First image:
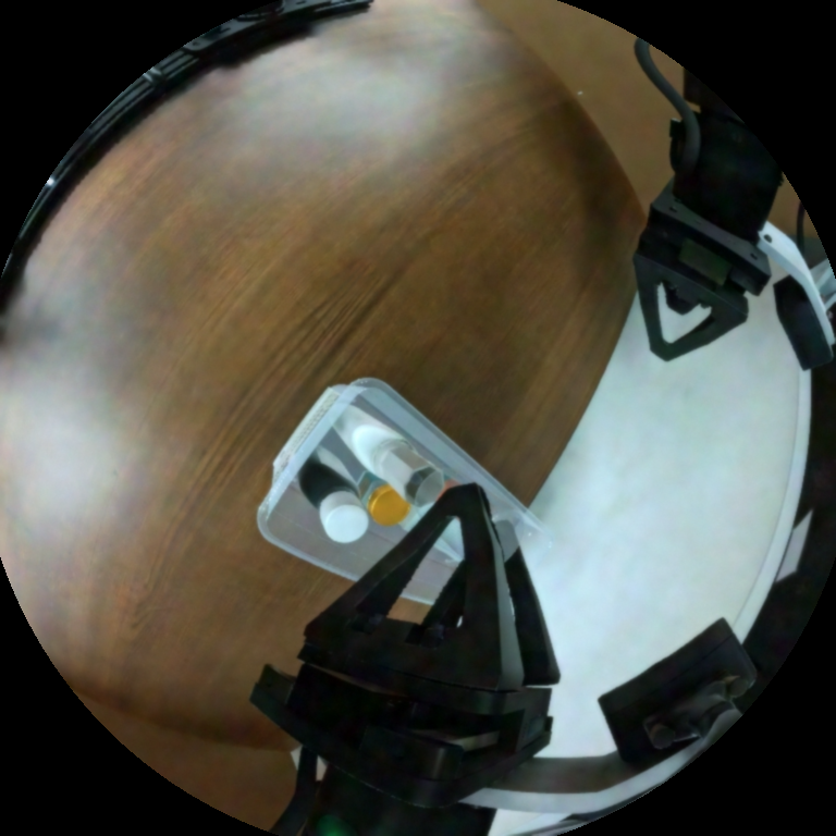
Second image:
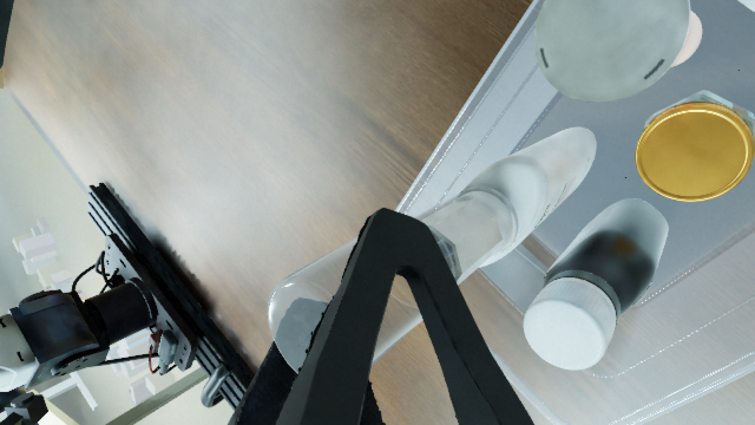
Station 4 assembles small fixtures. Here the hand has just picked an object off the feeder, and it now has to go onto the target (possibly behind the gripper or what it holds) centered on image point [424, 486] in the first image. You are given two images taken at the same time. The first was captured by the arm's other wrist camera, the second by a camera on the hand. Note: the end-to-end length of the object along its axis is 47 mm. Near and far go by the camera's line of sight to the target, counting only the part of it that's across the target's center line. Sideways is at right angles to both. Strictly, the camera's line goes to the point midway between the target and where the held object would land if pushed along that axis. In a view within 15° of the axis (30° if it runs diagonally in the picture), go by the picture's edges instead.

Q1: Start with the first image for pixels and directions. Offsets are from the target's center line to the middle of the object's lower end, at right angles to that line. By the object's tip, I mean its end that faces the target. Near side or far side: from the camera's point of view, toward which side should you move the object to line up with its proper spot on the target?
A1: Near side
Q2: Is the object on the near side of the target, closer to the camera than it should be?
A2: No
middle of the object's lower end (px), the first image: [442, 495]
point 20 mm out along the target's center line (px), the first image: [444, 502]
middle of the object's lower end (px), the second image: [409, 263]
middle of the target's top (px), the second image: [427, 260]
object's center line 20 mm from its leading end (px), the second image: [372, 290]
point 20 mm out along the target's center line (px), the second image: [394, 283]
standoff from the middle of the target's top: 12 mm
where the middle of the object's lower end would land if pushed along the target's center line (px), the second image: [429, 250]
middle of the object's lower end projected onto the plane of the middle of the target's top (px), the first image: [430, 486]
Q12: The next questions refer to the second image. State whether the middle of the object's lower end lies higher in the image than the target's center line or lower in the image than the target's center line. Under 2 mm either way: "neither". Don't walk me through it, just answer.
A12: higher
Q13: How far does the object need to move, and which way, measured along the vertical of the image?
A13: 2 mm toward the bottom
